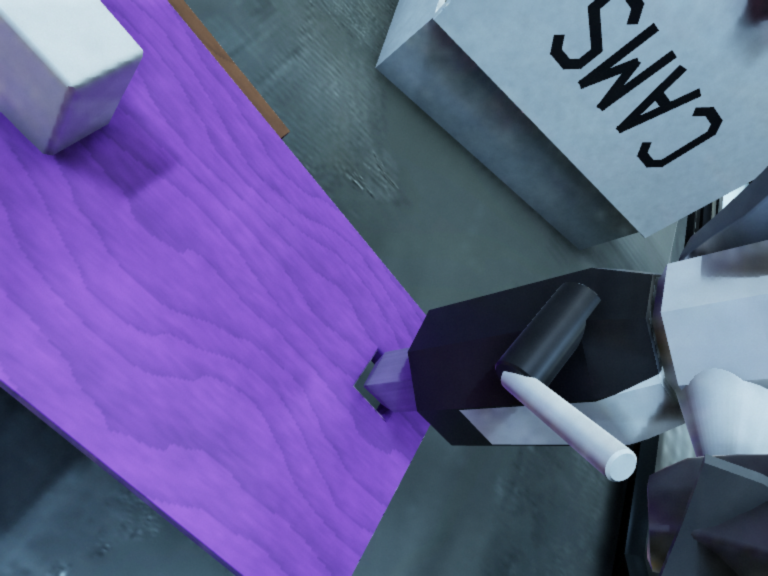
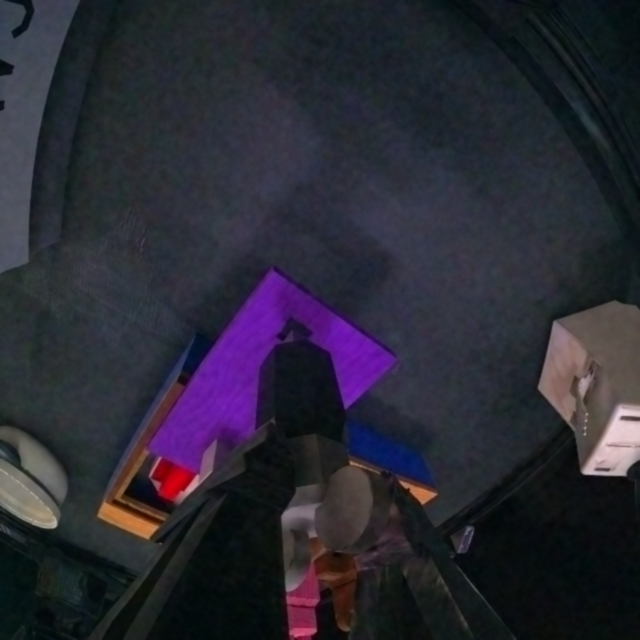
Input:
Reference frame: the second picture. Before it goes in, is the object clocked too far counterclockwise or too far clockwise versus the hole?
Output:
counterclockwise
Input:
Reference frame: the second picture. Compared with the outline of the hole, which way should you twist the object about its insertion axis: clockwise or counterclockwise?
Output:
Twist it clockwise.
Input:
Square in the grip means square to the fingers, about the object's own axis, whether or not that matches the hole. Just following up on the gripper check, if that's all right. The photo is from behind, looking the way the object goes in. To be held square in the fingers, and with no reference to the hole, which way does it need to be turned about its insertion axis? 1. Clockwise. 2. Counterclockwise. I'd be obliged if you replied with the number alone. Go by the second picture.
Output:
1
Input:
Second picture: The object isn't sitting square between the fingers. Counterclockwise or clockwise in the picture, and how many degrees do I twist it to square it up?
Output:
Clockwise, 5°
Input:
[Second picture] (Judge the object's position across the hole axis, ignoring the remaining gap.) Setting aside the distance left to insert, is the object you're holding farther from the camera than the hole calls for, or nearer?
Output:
Farther
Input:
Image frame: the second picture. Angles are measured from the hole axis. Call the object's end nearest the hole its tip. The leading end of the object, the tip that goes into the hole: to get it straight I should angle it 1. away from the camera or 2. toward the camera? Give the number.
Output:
2
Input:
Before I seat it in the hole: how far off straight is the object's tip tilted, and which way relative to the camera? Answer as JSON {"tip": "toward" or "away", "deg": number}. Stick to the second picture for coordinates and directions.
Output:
{"tip": "away", "deg": 2}
